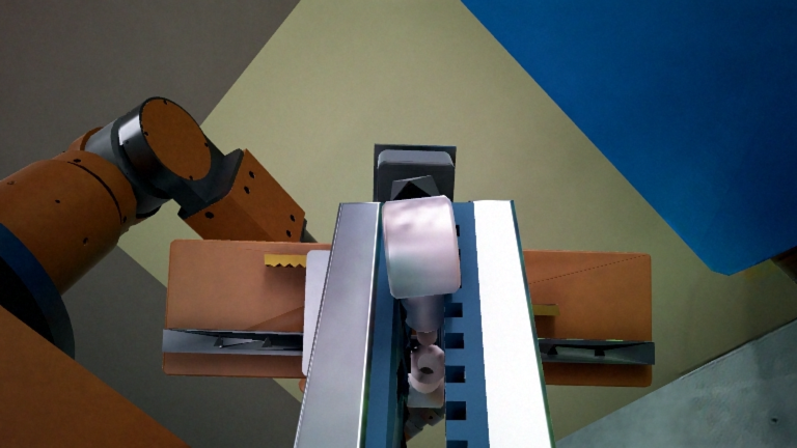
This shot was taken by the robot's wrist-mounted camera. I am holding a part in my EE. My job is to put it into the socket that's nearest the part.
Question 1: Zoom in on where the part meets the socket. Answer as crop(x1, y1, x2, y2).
crop(380, 290, 500, 410)
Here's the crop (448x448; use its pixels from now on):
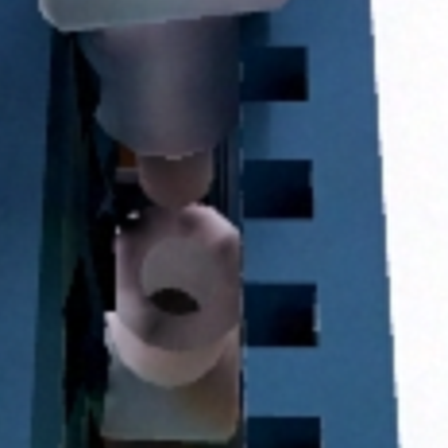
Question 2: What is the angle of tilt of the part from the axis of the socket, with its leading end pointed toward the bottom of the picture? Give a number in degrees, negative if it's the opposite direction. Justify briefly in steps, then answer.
Leading end at (175, 173)
20 mm back along its center line: (165, 29)
If it were straight, that would be at (217, 93)
The difference has a component of 64.4 px toward the top of the picture
At about 28.53 px/mm, that's 64.4 / 28.53 = 2.3 mm
Its tail end leans asin(2.3 / 20) = 7° that way, so its leading end points toward the bottom of the picture
Final answer: 7
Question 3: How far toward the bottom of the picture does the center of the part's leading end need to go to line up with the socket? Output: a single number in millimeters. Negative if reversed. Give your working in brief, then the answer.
Leading end at (175, 173), socket at (178, 276)
Gap along the axis ≈ 3.0 mm
Pushed straight in, it lands at (171, 183)
Its miss has a component of 93.2 px toward the top of the picture
Scale that way ≈ 23.31 px/mm
Offset = 93.2 / 23.31 = 4.0 mm
Final answer: 4.0
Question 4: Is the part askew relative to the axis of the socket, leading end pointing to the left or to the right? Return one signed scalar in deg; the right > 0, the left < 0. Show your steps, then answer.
Leading end at (175, 173)
20 mm back along its center line: (165, 29)
If it were straight, that would be at (217, 93)
The difference has a component of 50.4 px to the left
At about 28.47 px/mm, that's 50.4 / 28.47 = 1.8 mm
Its tail end leans asin(1.8 / 20) = 5° that way, so its leading end points to the right
Final answer: 5
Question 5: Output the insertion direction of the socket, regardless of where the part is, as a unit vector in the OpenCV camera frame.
[-0.03, 0.31, 0.95]
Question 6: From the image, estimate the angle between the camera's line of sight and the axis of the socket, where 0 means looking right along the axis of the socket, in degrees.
7°
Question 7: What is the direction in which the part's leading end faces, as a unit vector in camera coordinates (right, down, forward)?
[0.06, 0.41, 0.91]
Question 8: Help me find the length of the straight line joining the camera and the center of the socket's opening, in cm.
10.6 cm
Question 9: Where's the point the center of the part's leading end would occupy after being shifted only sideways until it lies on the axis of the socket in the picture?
(183, 269)
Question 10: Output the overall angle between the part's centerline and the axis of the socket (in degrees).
8°
